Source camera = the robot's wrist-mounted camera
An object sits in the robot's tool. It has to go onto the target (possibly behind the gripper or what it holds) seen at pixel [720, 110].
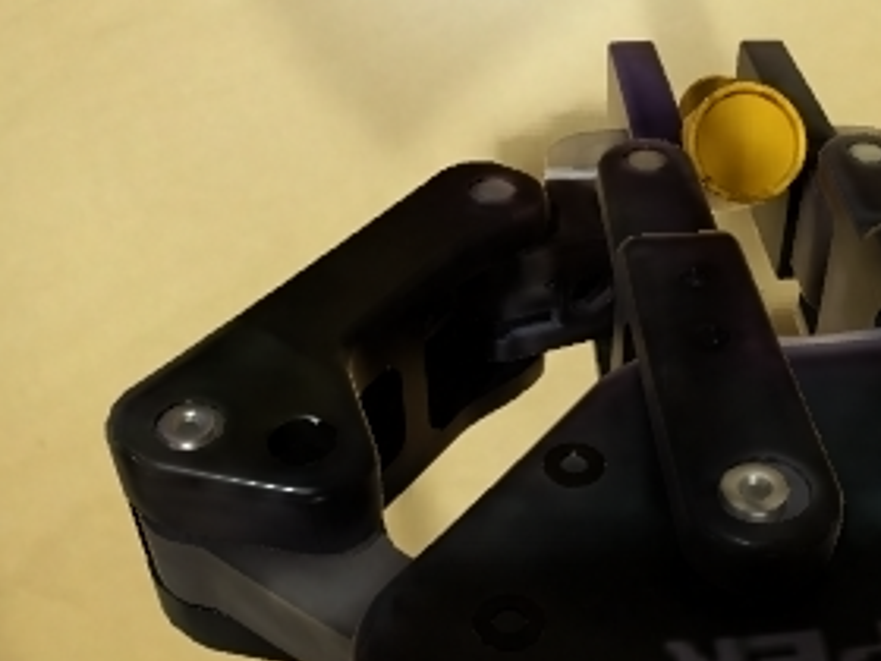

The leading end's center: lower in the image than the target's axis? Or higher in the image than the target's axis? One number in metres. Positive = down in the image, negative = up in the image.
+0.008
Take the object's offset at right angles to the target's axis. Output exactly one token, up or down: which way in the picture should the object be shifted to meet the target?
up
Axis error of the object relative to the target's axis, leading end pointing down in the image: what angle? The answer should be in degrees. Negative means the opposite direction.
+5.7
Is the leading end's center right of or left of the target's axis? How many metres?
Left, 0.001 m
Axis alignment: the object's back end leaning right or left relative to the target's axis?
Right
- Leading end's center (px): (724, 156)
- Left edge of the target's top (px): (686, 111)
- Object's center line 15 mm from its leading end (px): (748, 142)
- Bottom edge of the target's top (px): (720, 144)
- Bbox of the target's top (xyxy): [686, 77, 753, 144]
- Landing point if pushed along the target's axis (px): (717, 159)
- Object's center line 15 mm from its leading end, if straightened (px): (728, 155)
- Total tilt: 11.1°
